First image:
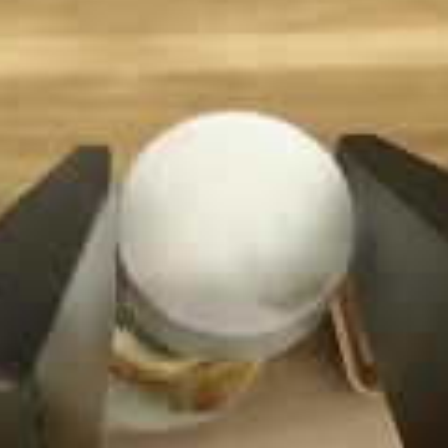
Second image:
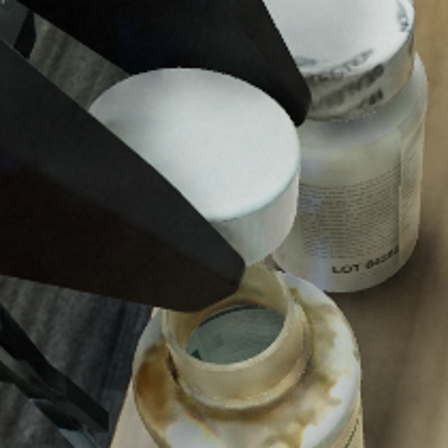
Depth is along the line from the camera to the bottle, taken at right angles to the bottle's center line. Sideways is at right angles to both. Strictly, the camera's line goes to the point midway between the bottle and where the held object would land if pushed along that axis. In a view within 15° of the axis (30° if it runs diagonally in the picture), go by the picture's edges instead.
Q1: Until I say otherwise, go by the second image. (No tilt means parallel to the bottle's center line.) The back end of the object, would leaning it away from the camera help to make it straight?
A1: No
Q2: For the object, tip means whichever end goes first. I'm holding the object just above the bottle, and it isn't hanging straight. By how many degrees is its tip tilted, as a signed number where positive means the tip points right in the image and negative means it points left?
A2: -13°
